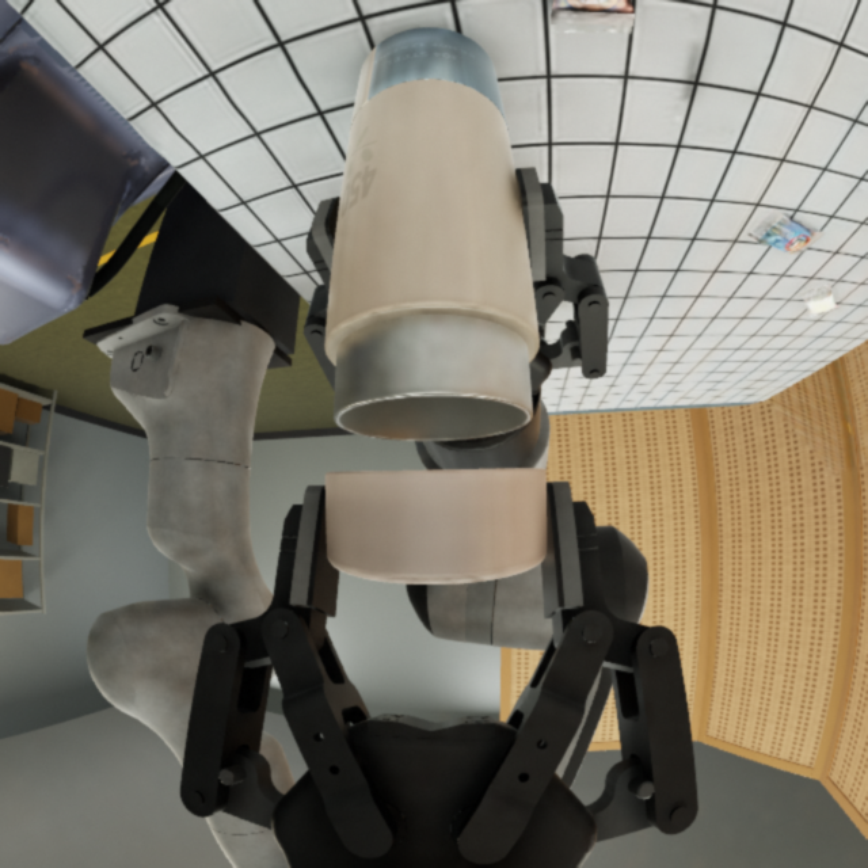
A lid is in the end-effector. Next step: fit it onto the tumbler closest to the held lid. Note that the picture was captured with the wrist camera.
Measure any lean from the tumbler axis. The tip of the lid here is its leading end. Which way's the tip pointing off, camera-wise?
Toward the camera.
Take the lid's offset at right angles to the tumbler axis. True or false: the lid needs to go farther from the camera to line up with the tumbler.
False
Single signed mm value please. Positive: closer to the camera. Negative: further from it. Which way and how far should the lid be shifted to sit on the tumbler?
6
